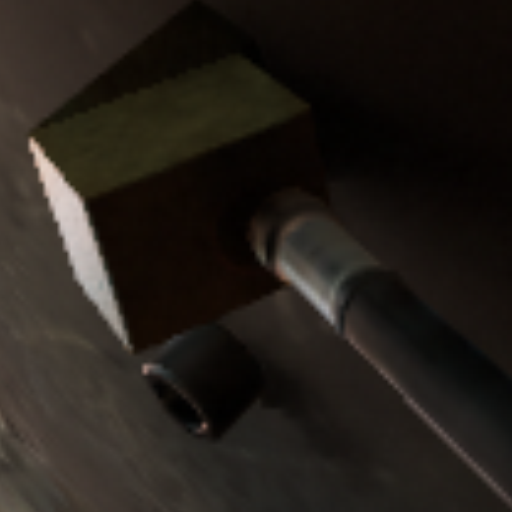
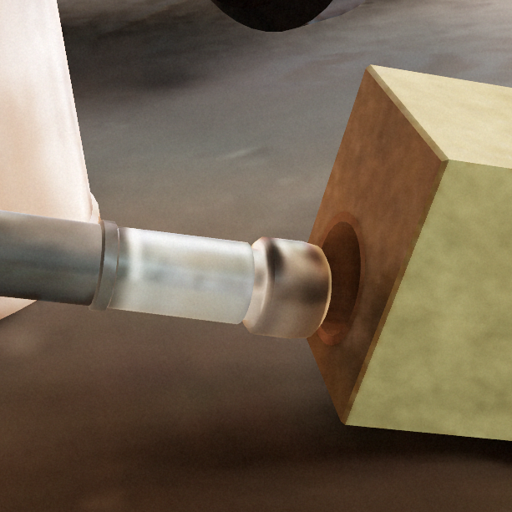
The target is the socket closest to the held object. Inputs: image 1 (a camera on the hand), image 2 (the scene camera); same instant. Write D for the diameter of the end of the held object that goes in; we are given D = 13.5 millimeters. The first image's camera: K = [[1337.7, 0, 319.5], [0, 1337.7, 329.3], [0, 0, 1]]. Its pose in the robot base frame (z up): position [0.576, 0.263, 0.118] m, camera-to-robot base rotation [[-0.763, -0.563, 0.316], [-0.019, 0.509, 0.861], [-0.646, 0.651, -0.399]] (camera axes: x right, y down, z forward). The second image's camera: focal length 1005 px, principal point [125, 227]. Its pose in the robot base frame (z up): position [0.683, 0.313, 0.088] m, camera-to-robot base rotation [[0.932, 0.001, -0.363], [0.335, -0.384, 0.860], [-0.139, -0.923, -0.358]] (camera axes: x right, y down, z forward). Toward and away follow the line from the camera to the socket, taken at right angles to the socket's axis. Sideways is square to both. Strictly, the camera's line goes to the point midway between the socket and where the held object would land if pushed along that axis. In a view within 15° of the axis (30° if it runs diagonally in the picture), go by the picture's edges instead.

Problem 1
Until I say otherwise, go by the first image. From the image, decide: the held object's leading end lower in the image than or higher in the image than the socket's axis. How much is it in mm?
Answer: 2.4 mm higher
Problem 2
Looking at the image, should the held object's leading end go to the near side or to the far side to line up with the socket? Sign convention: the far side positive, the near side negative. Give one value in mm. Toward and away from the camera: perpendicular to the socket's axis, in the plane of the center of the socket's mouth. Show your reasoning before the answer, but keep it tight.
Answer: The first image: leading end at [283, 223], socket at [261, 224]
The second image: leading end at [317, 292], socket at [336, 278]
Let g be the gap along the axis, d the offset away from the first image's camera, and s the offset downward in the first image
s ≈ -2.4 mm
In the first image it looks 2.5 mm out along the axis: 0.58 g + 0.82 d + 0.01 s = 2.5
In the second image it looks 2.4 mm out along the axis: 0.93 g + 0.38 d - 0.02 s = 2.4
Solving: g = 1.8 mm, d = 1.8 mm
Answer: -1.8
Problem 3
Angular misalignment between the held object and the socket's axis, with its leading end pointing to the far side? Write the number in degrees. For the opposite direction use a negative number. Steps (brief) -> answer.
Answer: If it were straight, the held object would be seen about 36° from end-on
It's seen about 36° from end-on
Its rear end leans 36 - 36 = 0°
Answer: 0
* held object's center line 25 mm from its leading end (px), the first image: [356, 292]
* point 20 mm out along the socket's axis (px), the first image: [318, 278]
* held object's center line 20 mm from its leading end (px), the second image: [178, 275]
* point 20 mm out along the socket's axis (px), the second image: [196, 260]
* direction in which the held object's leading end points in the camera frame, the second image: [0.98, 0.13, 0.18]
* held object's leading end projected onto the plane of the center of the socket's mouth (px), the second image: [329, 293]
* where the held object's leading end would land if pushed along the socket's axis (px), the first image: [278, 219]
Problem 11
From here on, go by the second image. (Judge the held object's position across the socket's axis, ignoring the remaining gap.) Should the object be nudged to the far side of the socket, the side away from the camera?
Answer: No
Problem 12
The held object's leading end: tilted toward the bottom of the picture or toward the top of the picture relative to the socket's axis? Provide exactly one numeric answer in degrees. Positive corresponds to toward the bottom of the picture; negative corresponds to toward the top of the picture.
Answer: 0
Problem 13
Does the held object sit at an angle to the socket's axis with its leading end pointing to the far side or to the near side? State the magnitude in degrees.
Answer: 0°
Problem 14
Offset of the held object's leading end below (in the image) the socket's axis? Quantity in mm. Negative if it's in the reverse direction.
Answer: 2.3
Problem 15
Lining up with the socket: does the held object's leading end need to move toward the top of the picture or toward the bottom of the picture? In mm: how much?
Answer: 2.3 mm up
